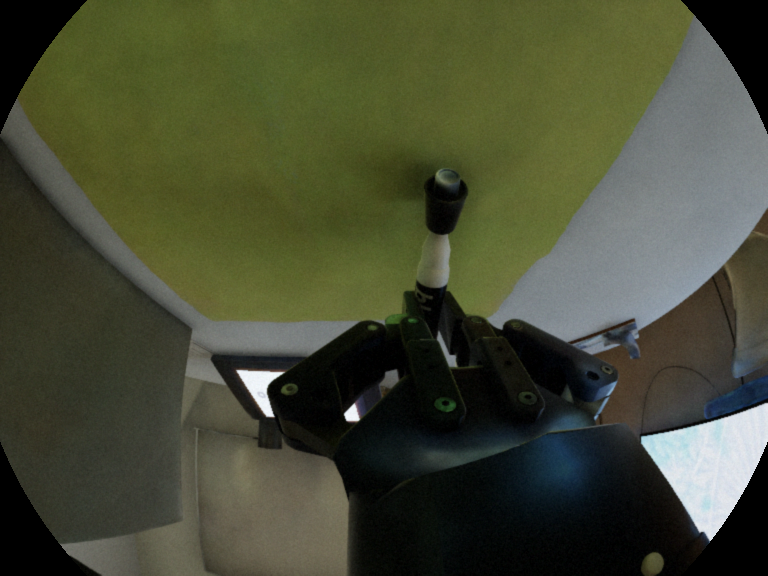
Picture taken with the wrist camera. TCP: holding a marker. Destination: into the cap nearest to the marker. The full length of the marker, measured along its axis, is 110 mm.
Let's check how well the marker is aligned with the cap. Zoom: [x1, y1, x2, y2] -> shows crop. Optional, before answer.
[380, 190, 520, 330]
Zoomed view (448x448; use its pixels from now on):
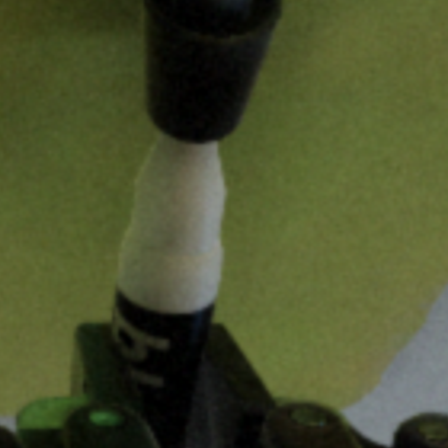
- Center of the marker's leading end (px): (188, 129)
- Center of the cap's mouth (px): (194, 104)
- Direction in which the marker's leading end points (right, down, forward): [0.03, -0.81, -0.59]
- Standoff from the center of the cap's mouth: 3.5 mm
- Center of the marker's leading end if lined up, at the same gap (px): (191, 118)
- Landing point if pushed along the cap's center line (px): (190, 115)
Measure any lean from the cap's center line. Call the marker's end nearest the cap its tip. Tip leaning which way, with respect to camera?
Away from the camera.
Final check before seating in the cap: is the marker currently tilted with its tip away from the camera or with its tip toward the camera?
It is tilted with its tip 28° away from the camera.
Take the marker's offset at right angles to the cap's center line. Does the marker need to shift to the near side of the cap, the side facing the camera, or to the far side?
far
